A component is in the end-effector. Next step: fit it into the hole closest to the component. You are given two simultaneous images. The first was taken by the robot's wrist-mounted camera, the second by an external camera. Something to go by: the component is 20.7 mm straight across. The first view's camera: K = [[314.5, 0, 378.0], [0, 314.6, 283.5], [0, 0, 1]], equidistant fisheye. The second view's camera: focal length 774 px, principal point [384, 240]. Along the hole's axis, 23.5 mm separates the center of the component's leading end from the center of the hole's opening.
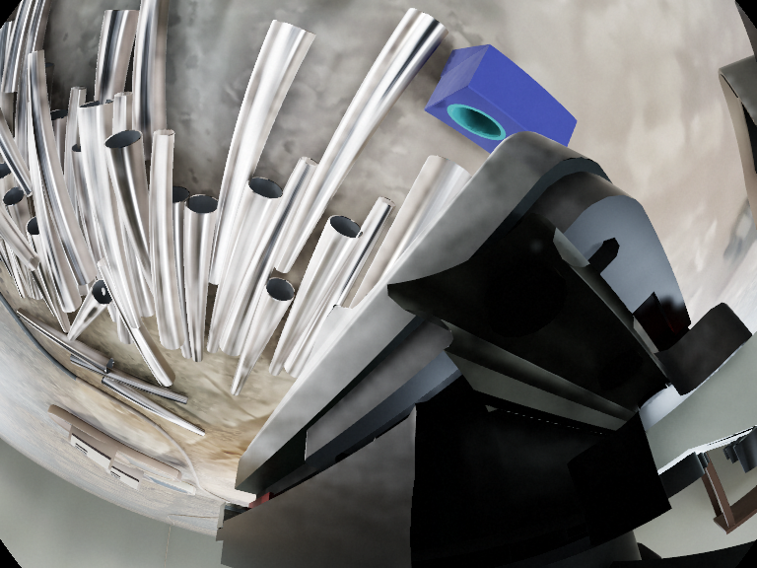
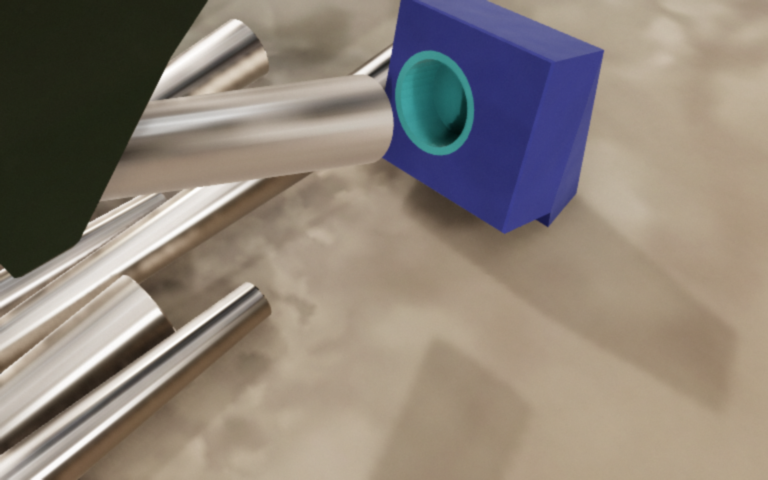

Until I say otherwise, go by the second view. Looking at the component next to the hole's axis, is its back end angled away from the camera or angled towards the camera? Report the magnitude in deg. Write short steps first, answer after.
If it were straight, the component would be seen about 48° from end-on
It's seen about 50° from end-on
Its back end leans 50 - 48 = 2° away from the camera, so its leading end points towards the camera
Answer: Away, 2 degrees
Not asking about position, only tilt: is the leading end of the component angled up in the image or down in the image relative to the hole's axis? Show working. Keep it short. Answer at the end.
Leading end at [364, 119]
50 mm back along its center line: [169, 145]
If it were straight, that would be at [177, 167]
The difference has a component of 23.2 px up in the image
At about 5.27 px/mm, that's 23.2 / 5.27 = 4.4 mm
Its back end leans asin(4.4 / 50) = 5° that way, so its leading end points down in the image
Answer: Down
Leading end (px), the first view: [451, 169]
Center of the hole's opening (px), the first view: [476, 122]
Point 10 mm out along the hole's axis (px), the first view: [466, 142]
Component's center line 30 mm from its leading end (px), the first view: [414, 233]
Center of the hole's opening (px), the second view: [432, 103]
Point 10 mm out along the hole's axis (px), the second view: [405, 111]
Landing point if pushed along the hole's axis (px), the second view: [431, 102]
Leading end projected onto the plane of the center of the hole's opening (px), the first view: [475, 121]
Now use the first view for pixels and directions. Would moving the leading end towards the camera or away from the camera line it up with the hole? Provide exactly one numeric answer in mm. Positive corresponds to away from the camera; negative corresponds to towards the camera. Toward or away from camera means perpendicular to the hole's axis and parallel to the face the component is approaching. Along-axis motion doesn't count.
+0.5
